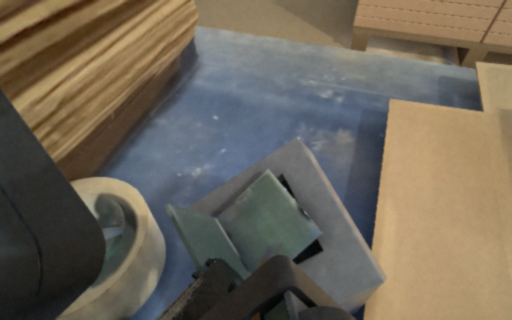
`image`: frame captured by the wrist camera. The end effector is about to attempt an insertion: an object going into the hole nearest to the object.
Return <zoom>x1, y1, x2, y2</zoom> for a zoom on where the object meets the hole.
<zoom>210, 100, 430, 320</zoom>
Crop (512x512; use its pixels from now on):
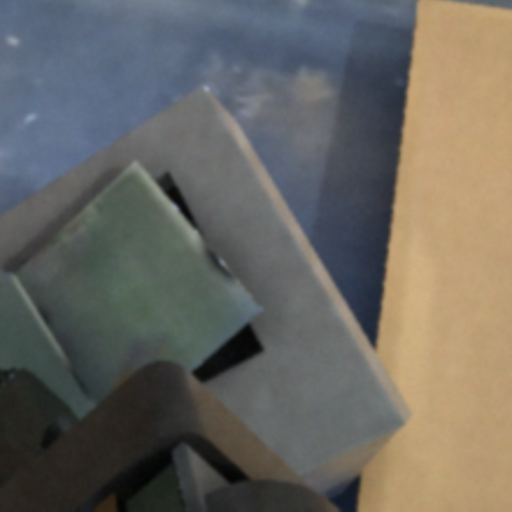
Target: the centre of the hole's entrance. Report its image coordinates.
(132,301)
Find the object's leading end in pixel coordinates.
(126,294)
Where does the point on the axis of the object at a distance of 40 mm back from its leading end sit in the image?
(35,264)
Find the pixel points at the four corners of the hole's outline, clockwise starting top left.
(23,261), (168,170), (264,350), (94,441)
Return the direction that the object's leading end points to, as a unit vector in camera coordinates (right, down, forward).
[0.43, 0.32, 0.84]
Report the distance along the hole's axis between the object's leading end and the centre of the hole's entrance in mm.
5 mm
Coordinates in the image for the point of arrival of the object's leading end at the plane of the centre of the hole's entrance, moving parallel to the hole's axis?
(134,295)
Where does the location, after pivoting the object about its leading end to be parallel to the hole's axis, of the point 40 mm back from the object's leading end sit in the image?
(38,276)
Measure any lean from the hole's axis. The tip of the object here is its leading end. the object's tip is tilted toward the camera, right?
yes
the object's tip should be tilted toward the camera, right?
no
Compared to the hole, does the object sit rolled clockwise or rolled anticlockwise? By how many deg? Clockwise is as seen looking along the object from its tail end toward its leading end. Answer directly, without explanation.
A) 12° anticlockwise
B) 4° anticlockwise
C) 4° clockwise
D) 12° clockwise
A
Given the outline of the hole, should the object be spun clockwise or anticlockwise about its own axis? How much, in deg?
Clockwise, 12°
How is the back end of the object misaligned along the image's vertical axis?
Tilted up
